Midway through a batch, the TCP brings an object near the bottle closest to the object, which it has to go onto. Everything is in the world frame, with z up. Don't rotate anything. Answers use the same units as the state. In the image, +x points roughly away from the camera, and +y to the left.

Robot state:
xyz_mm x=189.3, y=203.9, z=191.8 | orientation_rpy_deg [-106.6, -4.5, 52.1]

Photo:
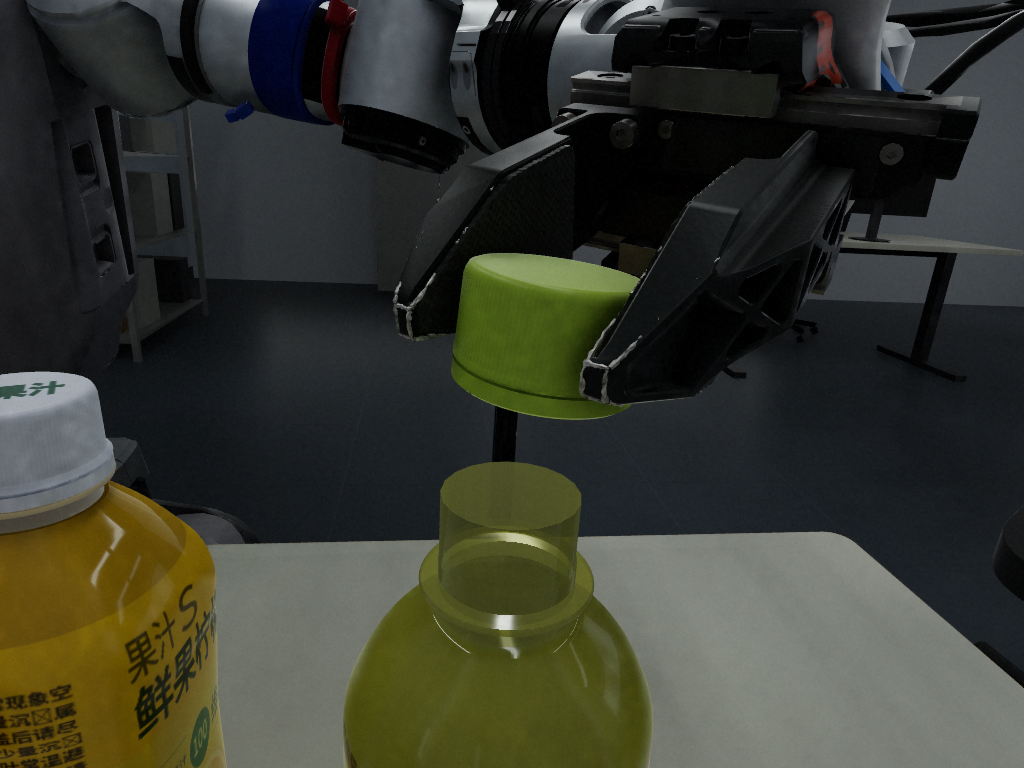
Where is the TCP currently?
x=189.3, y=203.9, z=191.8
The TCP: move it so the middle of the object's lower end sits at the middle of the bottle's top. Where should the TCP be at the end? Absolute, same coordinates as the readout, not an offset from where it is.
x=190.3, y=207.6, z=171.6
